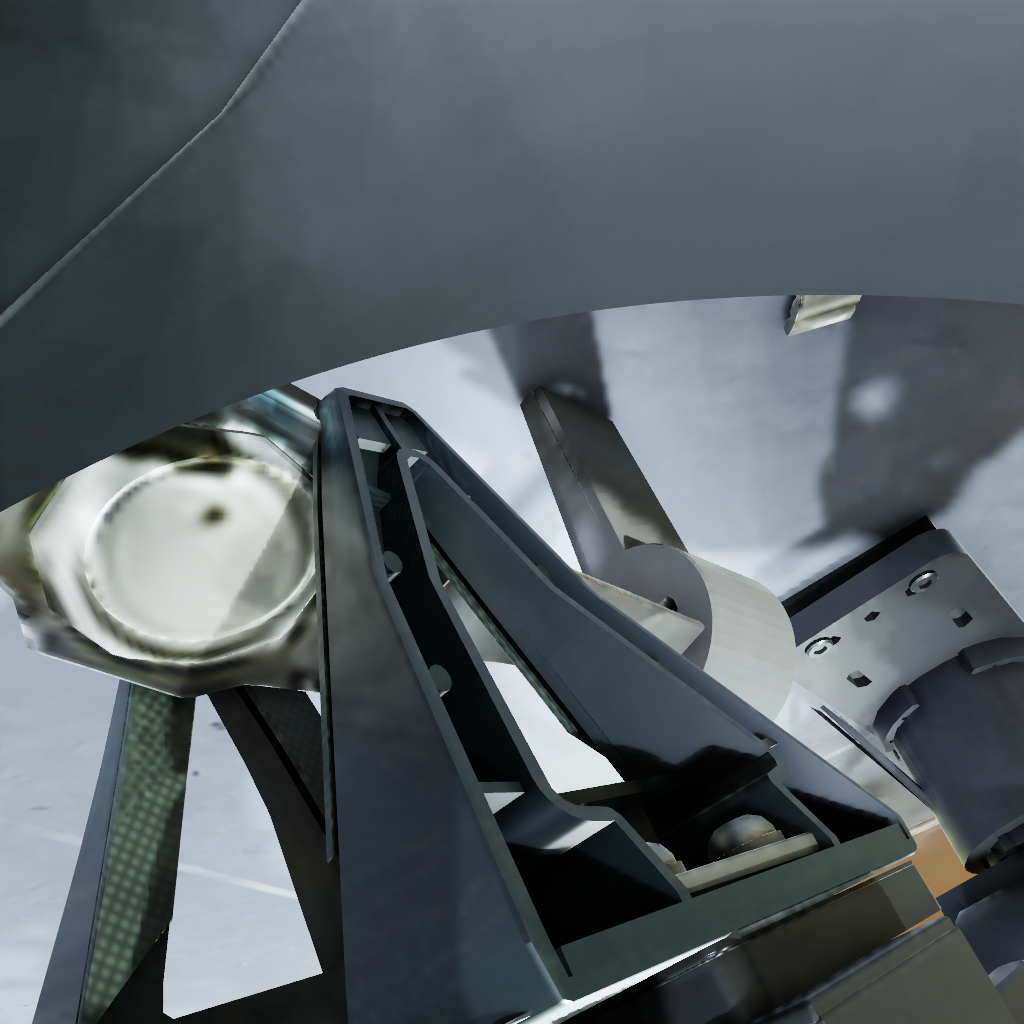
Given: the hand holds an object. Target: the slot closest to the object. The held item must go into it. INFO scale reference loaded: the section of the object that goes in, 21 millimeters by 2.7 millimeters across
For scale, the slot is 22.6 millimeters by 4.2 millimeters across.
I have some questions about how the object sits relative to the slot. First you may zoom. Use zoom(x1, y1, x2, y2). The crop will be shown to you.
zoom(560, 530, 820, 790)
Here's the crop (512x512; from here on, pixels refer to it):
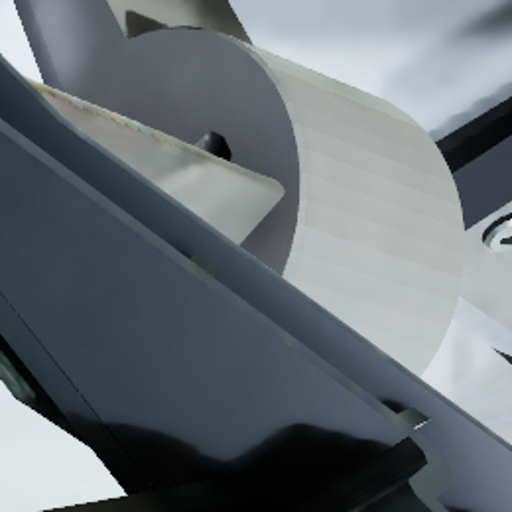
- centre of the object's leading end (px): [215, 263]
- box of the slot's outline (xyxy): [66, 124, 234, 290]
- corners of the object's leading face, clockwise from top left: [275, 177], [287, 192], [156, 347], [145, 332]
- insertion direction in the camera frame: [0.73, 0.28, 0.62]

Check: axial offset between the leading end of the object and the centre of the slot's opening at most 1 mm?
yes
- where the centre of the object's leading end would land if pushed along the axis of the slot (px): [220, 265]
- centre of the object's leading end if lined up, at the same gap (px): [142, 207]

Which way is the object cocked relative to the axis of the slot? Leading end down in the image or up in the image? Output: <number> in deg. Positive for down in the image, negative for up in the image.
+1

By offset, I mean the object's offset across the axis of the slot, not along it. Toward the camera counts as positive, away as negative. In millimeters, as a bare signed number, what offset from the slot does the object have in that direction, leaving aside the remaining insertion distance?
11

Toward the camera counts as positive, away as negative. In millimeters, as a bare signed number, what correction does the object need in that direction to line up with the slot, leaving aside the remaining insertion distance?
-11

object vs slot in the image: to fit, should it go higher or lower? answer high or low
high

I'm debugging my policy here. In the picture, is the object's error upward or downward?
Downward

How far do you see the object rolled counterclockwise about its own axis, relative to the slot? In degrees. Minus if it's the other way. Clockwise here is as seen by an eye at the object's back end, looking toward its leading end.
+12
